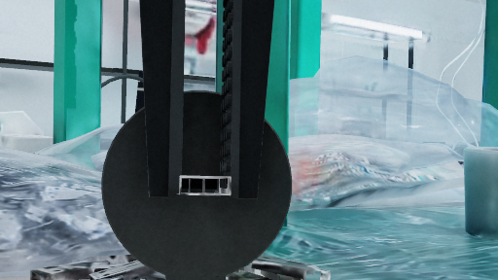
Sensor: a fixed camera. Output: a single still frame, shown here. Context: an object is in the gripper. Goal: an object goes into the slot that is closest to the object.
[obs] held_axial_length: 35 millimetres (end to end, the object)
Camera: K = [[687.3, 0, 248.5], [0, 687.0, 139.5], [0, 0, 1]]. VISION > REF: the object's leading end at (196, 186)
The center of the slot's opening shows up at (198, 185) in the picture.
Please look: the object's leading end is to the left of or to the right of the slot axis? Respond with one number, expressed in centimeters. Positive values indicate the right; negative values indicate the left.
-0.1
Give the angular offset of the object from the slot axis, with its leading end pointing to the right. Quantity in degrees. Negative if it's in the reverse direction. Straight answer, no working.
-2
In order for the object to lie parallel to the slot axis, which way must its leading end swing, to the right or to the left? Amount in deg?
Right, 2°
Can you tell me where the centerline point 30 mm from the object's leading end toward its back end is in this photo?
(203, 186)
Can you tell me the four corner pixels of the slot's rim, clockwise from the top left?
(175, 175), (221, 176), (220, 195), (174, 195)
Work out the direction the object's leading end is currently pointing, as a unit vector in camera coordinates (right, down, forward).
[-0.14, 0.07, 0.99]
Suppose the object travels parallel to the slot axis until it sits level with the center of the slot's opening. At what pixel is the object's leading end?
(196, 185)
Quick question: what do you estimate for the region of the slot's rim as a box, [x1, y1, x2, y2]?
[174, 175, 221, 195]
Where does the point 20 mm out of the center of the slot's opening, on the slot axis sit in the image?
(199, 192)
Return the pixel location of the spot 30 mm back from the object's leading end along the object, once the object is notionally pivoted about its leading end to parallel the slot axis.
(198, 197)
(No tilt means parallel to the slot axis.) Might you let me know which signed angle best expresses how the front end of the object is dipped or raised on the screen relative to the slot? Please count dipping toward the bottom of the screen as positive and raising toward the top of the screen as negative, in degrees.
+5°
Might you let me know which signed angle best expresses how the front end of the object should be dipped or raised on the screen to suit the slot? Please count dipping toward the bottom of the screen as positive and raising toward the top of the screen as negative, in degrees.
-5°
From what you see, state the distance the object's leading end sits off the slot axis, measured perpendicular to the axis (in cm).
0.1 cm
